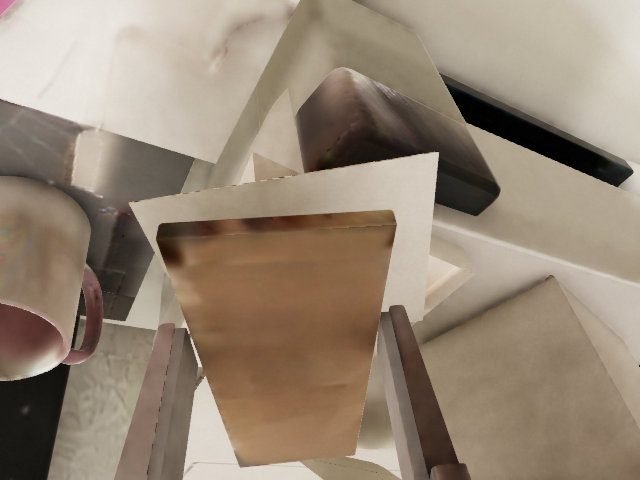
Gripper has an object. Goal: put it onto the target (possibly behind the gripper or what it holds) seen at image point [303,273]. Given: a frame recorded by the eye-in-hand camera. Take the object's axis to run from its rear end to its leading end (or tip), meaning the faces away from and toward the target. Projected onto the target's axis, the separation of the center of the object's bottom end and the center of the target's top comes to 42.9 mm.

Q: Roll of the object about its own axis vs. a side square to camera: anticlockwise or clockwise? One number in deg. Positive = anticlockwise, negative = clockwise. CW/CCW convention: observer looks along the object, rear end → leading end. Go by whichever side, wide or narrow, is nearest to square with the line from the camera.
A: 2
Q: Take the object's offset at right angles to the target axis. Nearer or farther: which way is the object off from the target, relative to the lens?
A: Nearer
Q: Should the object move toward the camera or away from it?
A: away
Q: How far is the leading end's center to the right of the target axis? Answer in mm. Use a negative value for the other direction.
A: -8.3
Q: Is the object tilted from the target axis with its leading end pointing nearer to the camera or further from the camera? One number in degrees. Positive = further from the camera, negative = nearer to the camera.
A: 1
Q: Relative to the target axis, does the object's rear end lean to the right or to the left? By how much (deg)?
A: Left, 3°
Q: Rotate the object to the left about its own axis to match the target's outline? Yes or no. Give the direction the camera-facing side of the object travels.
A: Yes
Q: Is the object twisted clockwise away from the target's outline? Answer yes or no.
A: Yes
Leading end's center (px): [292, 368]
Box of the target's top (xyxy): [127, 151, 439, 356]
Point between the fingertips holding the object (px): [285, 338]
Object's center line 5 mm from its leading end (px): [292, 382]
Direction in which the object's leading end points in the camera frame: [-0.07, -0.73, 0.68]
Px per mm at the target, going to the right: 2.6
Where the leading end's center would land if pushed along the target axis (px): [281, 266]
